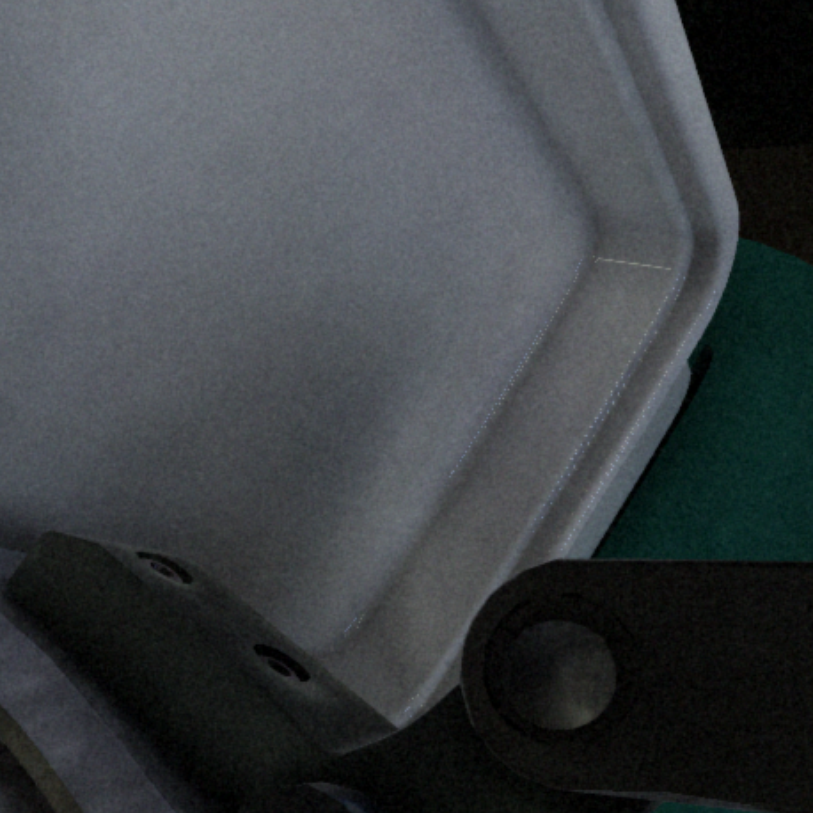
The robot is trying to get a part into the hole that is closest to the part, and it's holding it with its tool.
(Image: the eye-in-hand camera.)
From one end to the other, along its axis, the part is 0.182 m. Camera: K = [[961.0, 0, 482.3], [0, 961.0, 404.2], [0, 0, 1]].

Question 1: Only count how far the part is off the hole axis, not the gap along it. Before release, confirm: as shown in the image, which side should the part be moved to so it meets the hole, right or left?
Left
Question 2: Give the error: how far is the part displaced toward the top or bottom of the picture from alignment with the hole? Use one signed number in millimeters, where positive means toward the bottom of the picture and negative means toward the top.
+3.4 mm
